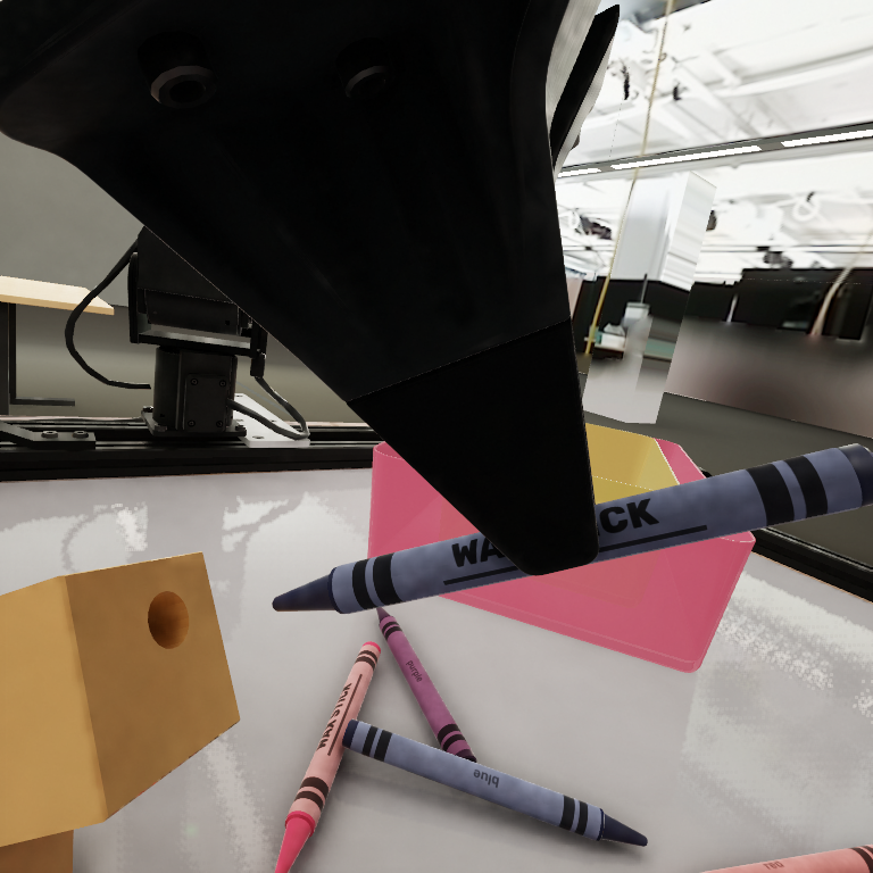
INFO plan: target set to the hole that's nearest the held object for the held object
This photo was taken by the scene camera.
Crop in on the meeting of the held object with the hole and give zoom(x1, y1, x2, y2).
zoom(100, 390, 530, 820)
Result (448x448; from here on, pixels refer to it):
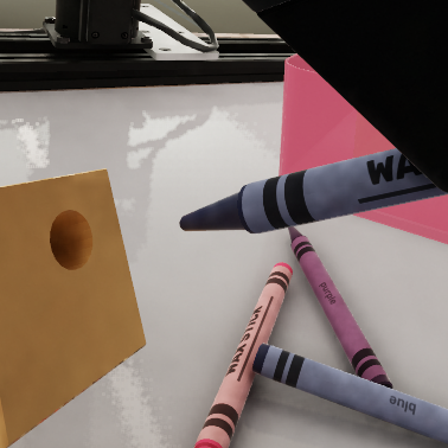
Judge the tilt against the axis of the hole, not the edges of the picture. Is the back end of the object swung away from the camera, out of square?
No
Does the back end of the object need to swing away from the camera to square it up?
Yes
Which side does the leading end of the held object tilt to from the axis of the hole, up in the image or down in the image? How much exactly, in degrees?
3.3° up
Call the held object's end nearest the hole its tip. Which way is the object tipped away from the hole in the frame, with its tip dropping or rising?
rising
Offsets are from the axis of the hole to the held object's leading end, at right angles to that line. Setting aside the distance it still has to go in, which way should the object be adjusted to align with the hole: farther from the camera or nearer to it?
Nearer
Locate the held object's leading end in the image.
(182, 223)
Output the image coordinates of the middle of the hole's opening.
(72, 239)
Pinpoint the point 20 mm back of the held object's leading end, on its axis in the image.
(284, 201)
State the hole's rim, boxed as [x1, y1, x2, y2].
[49, 209, 92, 270]
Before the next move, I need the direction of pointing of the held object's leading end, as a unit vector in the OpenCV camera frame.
[-0.92, 0.28, 0.29]
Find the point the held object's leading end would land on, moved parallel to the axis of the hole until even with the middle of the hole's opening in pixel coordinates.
(88, 252)
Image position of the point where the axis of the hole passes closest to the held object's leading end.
(168, 209)
